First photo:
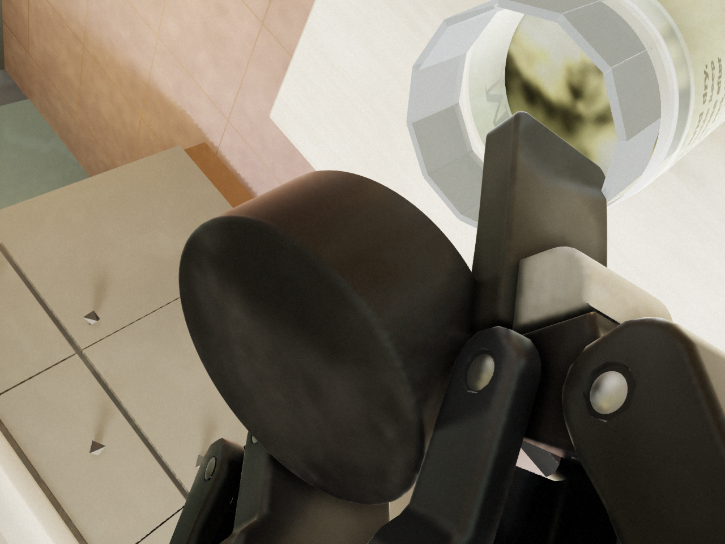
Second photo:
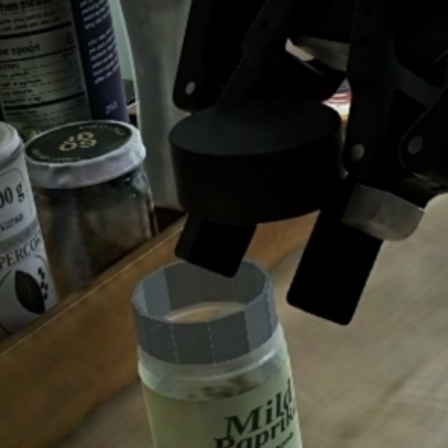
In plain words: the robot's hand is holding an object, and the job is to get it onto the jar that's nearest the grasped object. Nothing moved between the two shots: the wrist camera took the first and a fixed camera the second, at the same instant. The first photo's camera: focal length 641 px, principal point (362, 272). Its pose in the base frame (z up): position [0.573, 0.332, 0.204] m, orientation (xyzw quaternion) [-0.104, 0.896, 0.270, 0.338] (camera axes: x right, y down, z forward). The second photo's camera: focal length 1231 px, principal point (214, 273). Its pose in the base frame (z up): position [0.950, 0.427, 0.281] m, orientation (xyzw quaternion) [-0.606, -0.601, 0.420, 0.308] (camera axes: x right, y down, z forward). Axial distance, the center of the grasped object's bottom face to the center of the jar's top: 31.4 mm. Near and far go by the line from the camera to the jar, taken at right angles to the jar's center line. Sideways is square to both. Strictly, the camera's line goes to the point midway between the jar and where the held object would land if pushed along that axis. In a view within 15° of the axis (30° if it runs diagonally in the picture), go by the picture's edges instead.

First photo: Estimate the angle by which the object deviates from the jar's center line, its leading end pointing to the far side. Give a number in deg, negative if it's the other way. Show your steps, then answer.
Leading end at (368, 308)
20 mm back along its center line: (282, 372)
If it were straight, that would be at (279, 369)
The difference has a component of 1.2 px to the near side
At about 3.29 px/mm, that's 1.2 / 3.29 = 0.4 mm
Its back end leans asin(0.4 / 20) = 1° that way, so its leading end points to the far side
Answer: 1
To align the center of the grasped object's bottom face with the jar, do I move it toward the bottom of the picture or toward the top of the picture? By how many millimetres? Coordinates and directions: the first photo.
Up, 13.7 mm
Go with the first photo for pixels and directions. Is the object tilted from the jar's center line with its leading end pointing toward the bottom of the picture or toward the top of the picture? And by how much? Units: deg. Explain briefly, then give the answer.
Leading end at (368, 308)
20 mm back along its center line: (282, 372)
If it were straight, that would be at (279, 369)
The difference has a component of 4.5 px toward the bottom of the picture
At about 6.81 px/mm, that's 4.5 / 6.81 = 0.7 mm
Its back end leans asin(0.7 / 20) = 2° that way, so its leading end points toward the top of the picture
Answer: Up, 2°
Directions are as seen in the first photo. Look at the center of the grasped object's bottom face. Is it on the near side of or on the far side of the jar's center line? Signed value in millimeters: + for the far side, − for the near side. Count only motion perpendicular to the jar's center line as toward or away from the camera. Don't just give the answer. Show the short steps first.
The first photo: leading end at (368, 308), jar at (502, 131)
The second photo: leading end at (262, 190), jar at (201, 287)
Let g be the gap along the axis, d the offset away from the first photo's camera, and s the offset downward in the first photo
s ≈ 13.7 mm
In the first photo it looks 31.7 mm out along the axis: 0.57 g + 0.82 d - 0.08 s = 31.7
In the second photo it looks 24.5 mm out along the axis: 0.88 g - 0.38 d + 0.27 s = 24.5
Solving: g = 31.5 mm, d = 18.1 mm
Answer: 18.1
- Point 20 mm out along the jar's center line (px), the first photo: (435, 167)
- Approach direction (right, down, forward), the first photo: [0.66, -0.41, 0.63]
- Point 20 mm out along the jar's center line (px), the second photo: (191, 228)
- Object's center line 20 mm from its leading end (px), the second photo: (254, 124)
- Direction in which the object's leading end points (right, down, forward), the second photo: [0.13, 0.90, 0.43]
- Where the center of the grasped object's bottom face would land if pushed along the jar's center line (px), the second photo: (275, 286)
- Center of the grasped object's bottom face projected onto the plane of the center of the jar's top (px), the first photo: (472, 236)
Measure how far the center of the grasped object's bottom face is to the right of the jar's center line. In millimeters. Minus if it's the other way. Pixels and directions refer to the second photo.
22.0
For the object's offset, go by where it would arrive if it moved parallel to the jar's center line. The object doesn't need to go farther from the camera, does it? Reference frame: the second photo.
Yes, it does.
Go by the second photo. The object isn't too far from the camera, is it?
No, it isn't.
